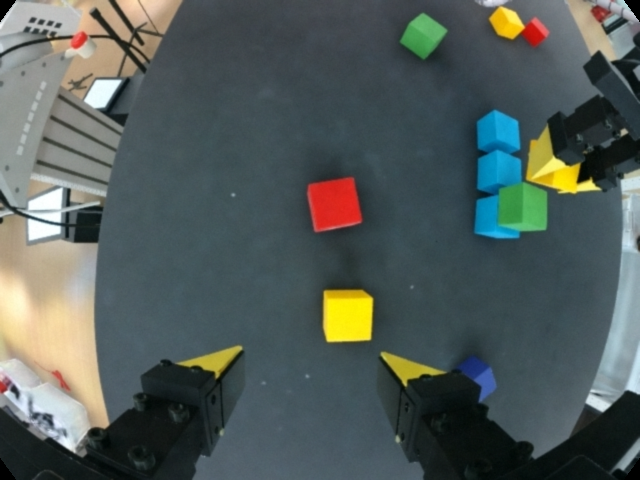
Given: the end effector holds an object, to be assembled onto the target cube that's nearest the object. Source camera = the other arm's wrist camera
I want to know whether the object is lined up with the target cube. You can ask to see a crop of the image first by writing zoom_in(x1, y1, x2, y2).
zoom_in(480, 120, 580, 220)
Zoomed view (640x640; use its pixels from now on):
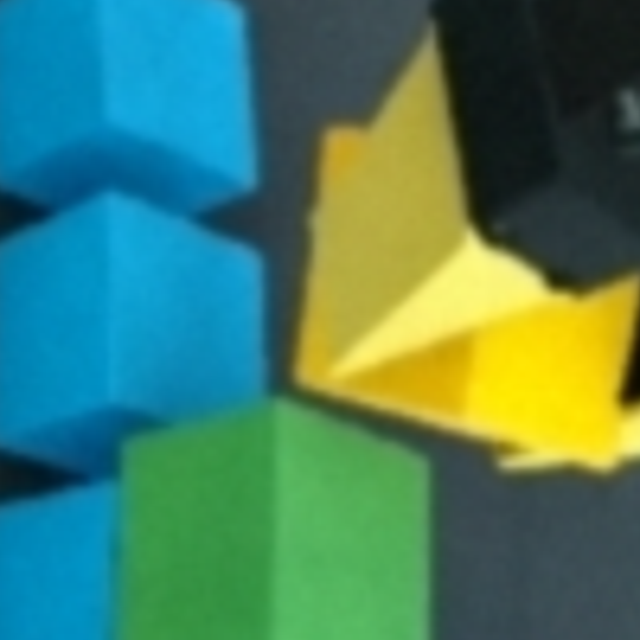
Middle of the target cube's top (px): [193, 324]
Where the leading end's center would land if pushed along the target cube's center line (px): [218, 338]
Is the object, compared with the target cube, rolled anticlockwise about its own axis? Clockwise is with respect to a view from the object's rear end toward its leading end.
Yes
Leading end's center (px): [390, 282]
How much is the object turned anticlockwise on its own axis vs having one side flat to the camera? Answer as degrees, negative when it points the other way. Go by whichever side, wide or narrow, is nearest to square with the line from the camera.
-7
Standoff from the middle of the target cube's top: 33 mm
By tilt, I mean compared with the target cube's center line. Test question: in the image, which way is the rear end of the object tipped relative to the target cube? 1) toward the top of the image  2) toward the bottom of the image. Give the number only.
2
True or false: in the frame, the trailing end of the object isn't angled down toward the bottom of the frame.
False
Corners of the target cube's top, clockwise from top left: [110, 185], [264, 252], [267, 461], [111, 404]
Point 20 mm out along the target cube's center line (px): [294, 289]
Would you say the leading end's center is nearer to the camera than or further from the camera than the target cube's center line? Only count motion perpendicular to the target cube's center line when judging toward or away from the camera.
Further
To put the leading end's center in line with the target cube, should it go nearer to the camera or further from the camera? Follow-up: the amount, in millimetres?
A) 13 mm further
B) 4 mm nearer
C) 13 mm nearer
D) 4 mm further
B
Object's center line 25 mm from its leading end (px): [536, 304]
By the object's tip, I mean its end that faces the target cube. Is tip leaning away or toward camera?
away
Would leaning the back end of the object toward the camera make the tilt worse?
Yes
